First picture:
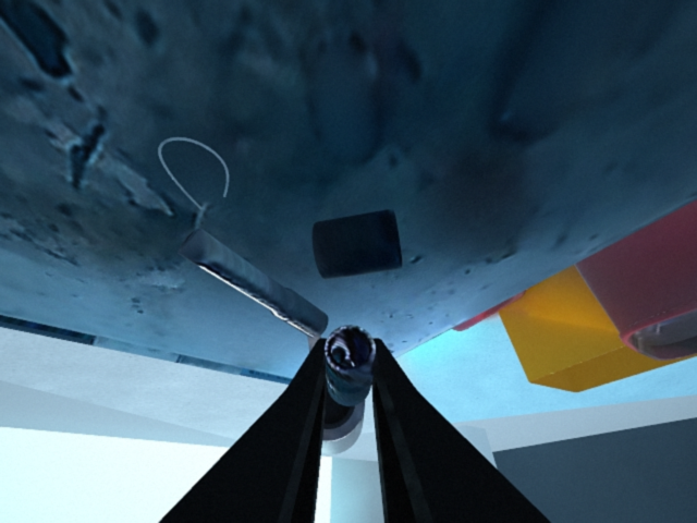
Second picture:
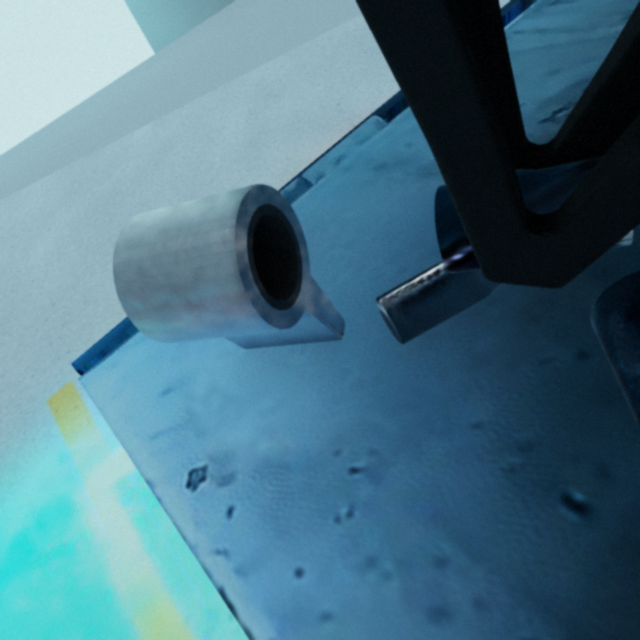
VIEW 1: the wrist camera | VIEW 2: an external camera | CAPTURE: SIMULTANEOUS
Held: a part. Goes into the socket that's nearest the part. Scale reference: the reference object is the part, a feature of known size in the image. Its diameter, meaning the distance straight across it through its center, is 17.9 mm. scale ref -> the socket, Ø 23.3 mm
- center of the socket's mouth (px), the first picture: [329, 399]
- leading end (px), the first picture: [349, 382]
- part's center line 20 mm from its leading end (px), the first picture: [349, 362]
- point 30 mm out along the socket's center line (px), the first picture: [326, 380]
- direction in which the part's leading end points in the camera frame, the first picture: [-0.01, 0.68, 0.74]
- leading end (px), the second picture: [445, 229]
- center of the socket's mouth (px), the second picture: [277, 257]
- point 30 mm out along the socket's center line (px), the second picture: [383, 238]
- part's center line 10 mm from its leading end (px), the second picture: [496, 221]
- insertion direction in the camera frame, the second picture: [-0.89, 0.10, 0.44]
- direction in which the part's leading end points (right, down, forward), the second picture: [-0.89, 0.09, 0.45]
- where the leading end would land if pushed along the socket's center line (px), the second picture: [251, 264]
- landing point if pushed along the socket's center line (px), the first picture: [349, 414]
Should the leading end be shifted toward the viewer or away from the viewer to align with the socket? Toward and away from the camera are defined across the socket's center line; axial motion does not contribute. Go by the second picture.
away
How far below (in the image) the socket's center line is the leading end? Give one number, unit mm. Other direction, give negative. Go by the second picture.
1
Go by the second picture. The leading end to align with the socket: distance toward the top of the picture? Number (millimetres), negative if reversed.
1
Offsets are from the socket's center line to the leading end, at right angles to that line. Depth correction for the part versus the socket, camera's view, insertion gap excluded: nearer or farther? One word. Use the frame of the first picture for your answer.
farther
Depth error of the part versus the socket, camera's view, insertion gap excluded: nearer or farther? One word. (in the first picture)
nearer
